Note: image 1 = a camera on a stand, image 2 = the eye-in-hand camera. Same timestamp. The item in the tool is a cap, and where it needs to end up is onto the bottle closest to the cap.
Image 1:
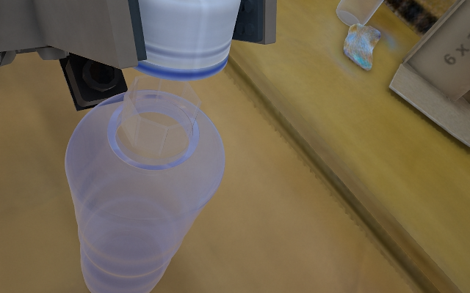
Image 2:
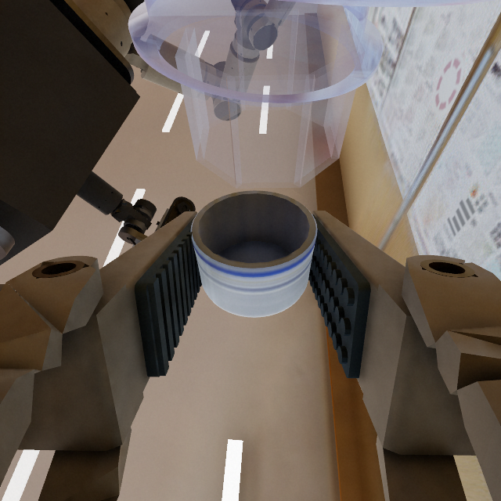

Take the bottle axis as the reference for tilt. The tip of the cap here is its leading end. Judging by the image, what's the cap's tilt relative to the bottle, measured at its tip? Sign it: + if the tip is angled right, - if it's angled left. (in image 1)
6°
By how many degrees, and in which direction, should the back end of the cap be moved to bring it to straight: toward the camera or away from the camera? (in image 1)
8°, toward the camera
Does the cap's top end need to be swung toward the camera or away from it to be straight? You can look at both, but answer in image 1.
The top end needs to be swung toward the camera.
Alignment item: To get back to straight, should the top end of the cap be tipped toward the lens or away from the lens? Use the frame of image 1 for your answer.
The top end should be tipped 8° toward the lens.
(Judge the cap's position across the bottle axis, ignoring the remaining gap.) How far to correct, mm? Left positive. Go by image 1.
-1.5 mm
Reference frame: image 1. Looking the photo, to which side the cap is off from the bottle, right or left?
Left
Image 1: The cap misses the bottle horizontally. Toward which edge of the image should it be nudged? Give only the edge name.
right
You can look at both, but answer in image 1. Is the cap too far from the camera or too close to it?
Too close to the camera, by 3.4 mm.
